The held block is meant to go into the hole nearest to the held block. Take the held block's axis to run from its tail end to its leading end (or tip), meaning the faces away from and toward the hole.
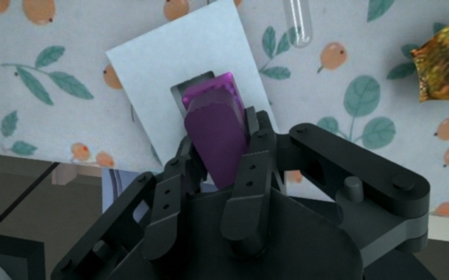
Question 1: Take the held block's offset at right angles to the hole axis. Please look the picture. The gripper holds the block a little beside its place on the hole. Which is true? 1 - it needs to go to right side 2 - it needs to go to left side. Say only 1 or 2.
2
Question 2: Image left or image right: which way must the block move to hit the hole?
Image left
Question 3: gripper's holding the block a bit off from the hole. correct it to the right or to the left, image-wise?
to the left
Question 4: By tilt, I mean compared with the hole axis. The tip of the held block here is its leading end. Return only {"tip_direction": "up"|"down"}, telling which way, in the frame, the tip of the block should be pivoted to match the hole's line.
{"tip_direction": "down"}
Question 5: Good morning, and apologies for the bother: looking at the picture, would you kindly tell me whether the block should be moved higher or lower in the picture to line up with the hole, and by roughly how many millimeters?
Lower, by 2.2 mm
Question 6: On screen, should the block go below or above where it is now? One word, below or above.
below
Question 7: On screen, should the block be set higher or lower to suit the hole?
lower
